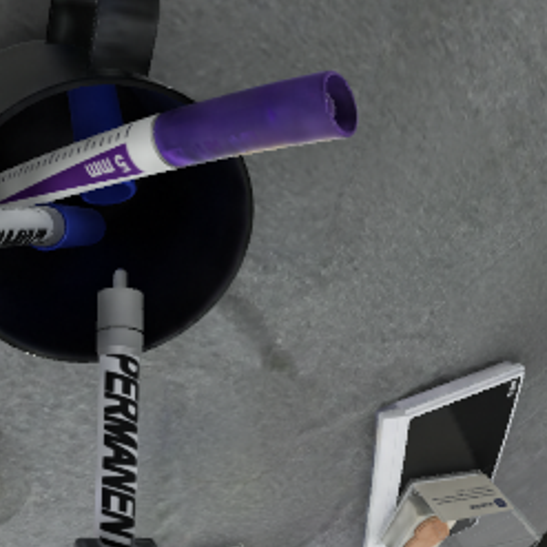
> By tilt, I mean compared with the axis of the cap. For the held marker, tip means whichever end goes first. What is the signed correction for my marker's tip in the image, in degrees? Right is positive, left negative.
-7°
